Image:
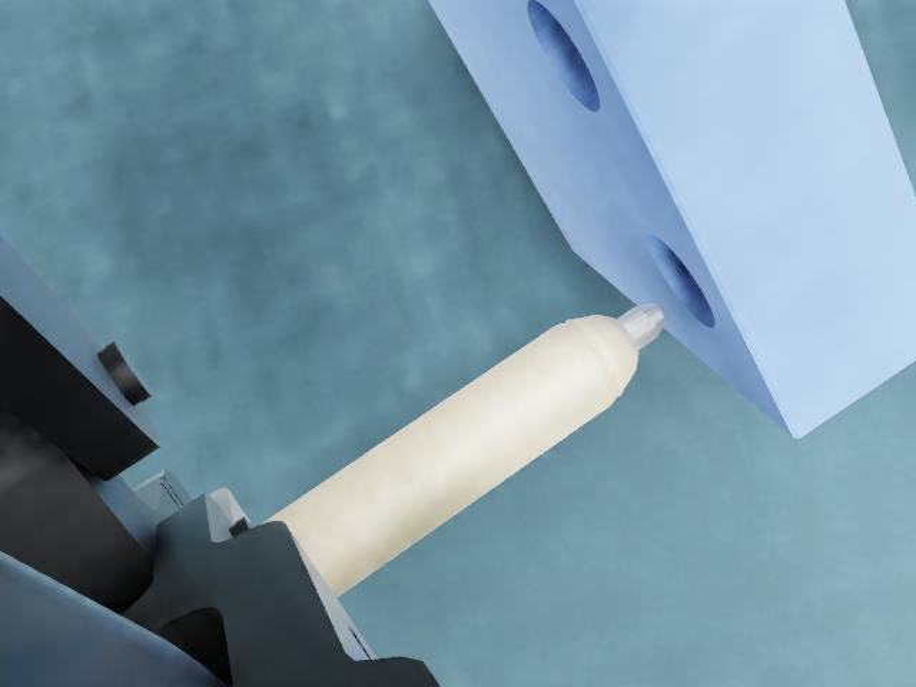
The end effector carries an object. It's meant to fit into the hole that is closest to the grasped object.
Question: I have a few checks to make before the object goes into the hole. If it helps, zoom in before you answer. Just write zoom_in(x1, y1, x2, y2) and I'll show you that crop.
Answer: zoom_in(360, 60, 880, 580)
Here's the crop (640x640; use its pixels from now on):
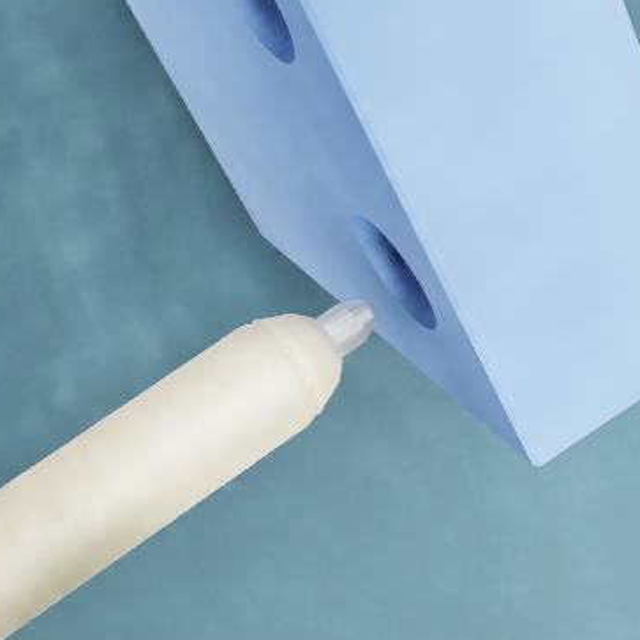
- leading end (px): x=368, y=310
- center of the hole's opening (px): x=393, y=272
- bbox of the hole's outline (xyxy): [352, 214, 436, 329]
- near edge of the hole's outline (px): x=406, y=263
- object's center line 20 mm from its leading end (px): x=221, y=412
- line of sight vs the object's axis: 69 deg
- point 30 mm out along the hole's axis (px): x=166, y=425
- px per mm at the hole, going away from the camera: 1.9
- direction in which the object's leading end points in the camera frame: [0.82, -0.54, 0.19]
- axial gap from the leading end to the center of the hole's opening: 0.47 cm
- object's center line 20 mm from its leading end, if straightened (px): x=216, y=413
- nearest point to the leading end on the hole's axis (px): x=357, y=296
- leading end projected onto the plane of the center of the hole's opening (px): x=404, y=286
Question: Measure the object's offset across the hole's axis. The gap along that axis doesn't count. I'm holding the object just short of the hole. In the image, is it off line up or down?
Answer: down
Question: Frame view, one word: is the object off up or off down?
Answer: down
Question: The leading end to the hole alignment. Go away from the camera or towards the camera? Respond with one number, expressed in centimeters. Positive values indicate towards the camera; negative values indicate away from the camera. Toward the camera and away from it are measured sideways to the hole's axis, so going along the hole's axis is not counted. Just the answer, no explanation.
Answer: -0.02
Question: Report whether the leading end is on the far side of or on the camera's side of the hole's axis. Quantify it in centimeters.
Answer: 0.02 cm to the camera's side
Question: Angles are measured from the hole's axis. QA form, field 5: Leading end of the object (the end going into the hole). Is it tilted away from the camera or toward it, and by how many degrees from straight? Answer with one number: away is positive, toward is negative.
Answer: 11°
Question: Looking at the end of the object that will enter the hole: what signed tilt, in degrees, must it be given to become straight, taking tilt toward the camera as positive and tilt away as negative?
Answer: 11°
